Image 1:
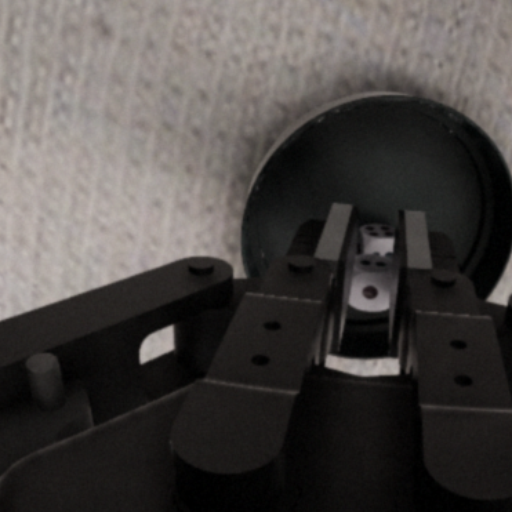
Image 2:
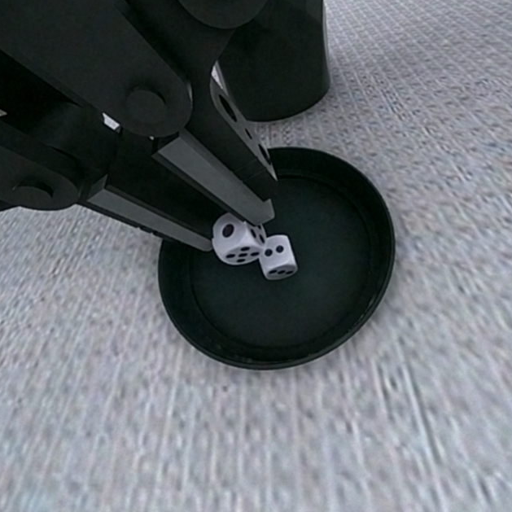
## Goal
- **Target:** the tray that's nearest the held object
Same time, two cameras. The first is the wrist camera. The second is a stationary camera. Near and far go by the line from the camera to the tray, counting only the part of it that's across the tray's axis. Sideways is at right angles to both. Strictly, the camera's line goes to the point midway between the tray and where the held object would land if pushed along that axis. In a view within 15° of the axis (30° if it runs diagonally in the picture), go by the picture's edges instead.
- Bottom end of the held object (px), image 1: (372, 272)
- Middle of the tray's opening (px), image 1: (387, 238)
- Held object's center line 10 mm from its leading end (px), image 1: (370, 290)
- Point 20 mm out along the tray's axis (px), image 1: (407, 269)
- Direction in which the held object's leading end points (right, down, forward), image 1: [0.04, -0.28, 0.96]
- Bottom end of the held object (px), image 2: (250, 243)
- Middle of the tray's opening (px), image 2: (265, 227)
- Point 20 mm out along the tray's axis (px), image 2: (247, 192)
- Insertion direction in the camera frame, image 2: [0.23, 0.58, 0.78]
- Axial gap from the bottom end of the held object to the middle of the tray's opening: 5.7 mm
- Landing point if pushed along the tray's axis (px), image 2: (255, 250)
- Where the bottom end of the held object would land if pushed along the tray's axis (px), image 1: (367, 263)

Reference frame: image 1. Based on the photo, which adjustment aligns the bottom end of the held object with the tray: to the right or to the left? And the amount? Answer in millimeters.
Right, 8.3 mm

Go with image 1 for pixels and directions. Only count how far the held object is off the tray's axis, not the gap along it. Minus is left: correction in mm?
8.3 mm

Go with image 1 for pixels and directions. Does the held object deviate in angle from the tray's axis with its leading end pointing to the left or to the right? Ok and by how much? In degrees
Right, 15 degrees

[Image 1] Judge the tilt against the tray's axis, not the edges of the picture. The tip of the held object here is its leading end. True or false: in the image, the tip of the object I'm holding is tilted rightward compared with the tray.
True

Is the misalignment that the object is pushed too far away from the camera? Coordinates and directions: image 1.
Yes
